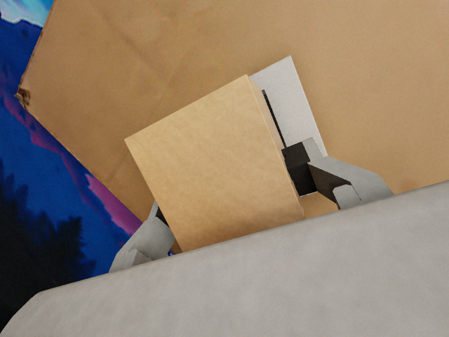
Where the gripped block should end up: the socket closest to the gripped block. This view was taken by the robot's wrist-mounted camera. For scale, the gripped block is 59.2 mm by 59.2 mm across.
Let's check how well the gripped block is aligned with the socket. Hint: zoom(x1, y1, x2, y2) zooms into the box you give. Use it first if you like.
zoom(110, 40, 330, 260)
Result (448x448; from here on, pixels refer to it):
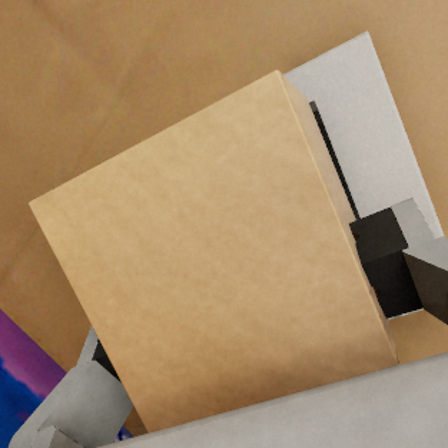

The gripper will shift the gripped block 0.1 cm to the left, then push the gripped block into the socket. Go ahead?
No. That move goes the wrong way. Tilt the gripped block's tail end 3 degrees toward the top of the picture, pivoting on its leading end. Shift the gripped block 0.1 cm to the right. Then guide it straight in.
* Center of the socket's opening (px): [264, 222]
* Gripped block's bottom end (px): [257, 225]
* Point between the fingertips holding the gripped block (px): [248, 280]
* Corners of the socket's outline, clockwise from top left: [157, 176], [314, 99], [382, 273], [222, 327]
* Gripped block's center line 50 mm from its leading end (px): [215, 266]
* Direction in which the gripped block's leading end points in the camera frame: [0.24, -0.26, 0.93]
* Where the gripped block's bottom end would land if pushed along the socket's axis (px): [262, 222]
